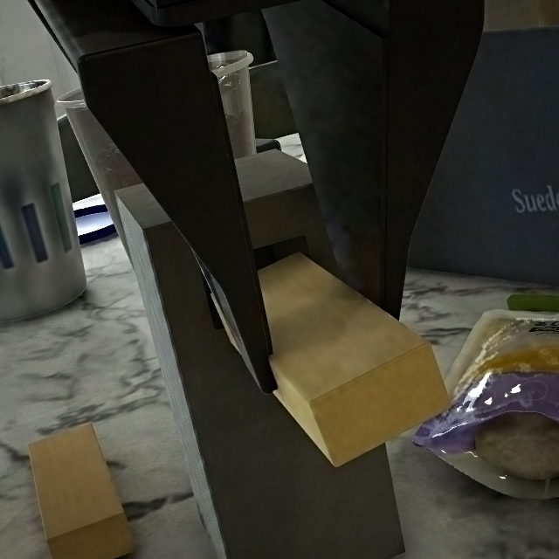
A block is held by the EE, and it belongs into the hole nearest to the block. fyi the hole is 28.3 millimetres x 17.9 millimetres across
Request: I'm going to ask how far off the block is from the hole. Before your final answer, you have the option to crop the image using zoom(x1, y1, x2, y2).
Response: zoom(180, 190, 440, 450)
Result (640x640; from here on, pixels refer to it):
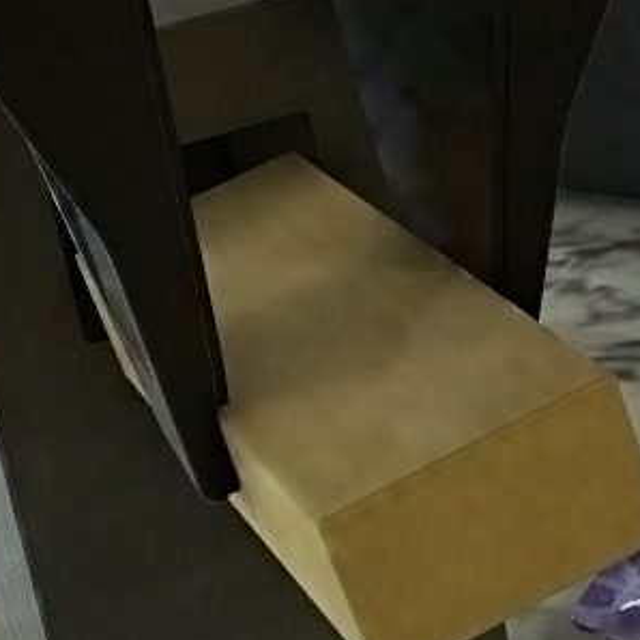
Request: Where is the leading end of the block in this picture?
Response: [208, 262]
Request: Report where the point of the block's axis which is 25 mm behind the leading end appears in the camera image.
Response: [286, 334]
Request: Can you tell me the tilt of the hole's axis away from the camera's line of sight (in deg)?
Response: 22
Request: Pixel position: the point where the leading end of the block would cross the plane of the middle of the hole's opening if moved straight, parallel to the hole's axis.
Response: [201, 255]
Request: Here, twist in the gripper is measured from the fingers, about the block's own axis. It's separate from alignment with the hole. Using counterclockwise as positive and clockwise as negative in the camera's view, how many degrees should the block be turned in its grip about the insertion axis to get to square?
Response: -10°
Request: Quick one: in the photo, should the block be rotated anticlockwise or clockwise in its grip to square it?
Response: It should be rotated clockwise in its grip.
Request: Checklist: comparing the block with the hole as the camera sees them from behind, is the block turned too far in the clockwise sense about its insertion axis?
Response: No
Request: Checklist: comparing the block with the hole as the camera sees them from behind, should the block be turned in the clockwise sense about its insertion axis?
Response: Yes
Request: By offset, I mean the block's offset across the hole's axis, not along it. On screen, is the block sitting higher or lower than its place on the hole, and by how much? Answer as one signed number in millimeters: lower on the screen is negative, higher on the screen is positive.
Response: -3 mm
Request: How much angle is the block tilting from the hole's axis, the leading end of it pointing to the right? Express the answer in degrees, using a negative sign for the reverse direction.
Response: -1
